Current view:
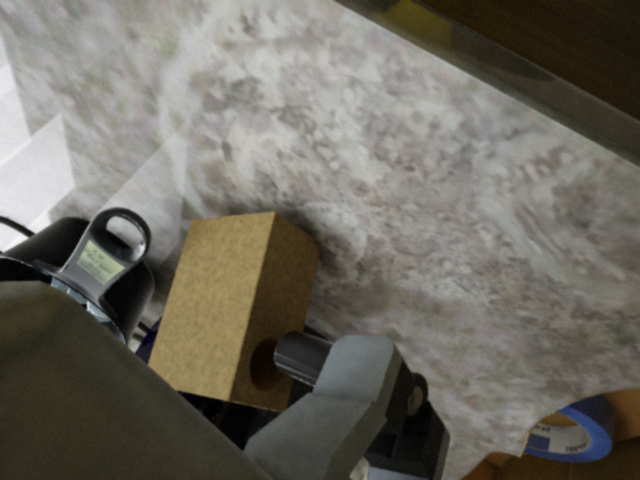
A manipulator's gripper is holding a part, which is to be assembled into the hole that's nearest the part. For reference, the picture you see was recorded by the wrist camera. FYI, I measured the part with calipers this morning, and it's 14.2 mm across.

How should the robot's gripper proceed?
Tilt the part's tail end 10° toward the top of the picture and 7° to the far side, pivoting on its leading end. Move the part 5.2 mm toward the bottom of the picture. Then slide it straight in.

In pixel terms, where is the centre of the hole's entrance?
(268, 364)

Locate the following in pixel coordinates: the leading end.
(289, 351)

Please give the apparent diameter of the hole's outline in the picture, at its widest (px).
54

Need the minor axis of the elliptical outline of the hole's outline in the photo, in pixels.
35

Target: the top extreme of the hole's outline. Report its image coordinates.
(272, 338)

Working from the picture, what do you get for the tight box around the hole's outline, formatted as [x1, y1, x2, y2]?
[249, 338, 285, 391]

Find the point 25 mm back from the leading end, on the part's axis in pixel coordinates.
(345, 373)

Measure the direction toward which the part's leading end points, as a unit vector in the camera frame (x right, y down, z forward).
[-0.69, -0.10, 0.72]

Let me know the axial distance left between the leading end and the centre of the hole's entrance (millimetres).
8.1

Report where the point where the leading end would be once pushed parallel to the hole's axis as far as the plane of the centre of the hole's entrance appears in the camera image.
(271, 348)

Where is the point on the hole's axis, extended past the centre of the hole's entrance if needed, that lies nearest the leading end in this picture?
(286, 367)
